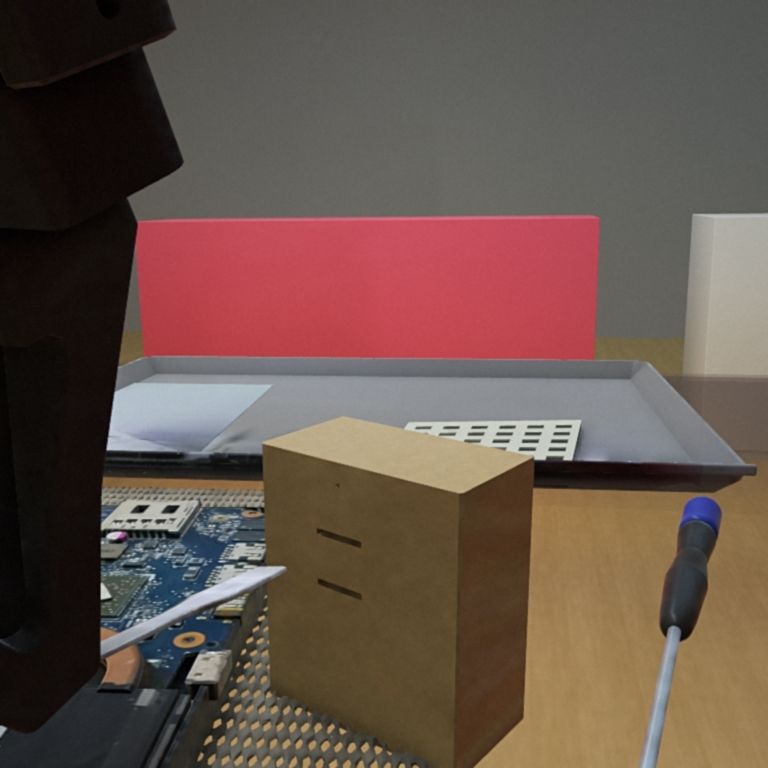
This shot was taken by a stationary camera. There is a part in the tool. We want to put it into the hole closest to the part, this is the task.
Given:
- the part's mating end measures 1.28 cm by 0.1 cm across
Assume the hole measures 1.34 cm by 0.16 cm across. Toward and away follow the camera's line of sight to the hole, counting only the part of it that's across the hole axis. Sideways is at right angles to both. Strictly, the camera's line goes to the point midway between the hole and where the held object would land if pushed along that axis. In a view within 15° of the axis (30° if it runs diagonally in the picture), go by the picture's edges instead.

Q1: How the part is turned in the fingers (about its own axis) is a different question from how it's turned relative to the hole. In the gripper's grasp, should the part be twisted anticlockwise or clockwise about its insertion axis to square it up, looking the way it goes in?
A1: Clockwise

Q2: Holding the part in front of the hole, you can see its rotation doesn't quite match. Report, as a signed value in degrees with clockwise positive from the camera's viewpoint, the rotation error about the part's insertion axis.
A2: -17.9 degrees
